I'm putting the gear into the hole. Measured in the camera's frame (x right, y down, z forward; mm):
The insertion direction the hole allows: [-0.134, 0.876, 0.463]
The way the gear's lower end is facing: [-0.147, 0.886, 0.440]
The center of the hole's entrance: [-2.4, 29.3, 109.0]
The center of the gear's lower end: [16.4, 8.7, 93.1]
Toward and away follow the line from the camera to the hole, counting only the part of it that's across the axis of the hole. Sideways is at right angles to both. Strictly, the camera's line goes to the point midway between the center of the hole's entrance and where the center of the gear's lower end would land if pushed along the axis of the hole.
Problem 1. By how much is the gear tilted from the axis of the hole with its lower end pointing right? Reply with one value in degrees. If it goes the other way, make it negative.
0
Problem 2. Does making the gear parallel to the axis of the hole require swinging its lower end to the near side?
No
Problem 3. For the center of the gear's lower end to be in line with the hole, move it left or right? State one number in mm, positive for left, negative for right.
+15.8
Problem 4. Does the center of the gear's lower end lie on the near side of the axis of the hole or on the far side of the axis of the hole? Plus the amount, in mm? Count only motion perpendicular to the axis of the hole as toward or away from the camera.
Near side, 1.4 mm
